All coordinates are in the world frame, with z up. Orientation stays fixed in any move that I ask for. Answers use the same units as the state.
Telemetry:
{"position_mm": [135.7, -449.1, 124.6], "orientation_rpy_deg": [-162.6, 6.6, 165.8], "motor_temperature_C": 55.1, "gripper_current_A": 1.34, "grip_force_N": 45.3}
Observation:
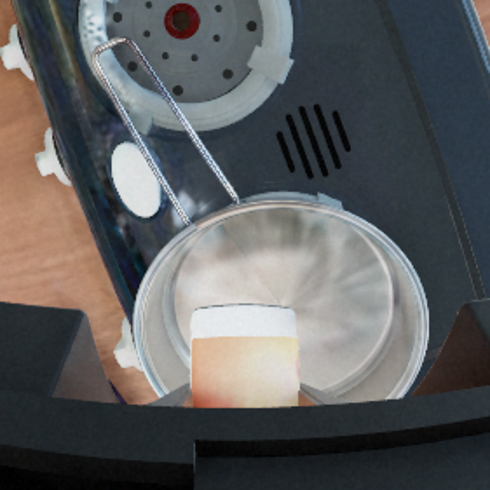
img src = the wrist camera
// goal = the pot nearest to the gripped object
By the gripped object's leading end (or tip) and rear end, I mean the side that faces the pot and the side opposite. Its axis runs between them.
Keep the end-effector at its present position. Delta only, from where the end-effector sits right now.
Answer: [0.0, 0.0, 0.0]

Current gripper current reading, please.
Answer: 1.34 A
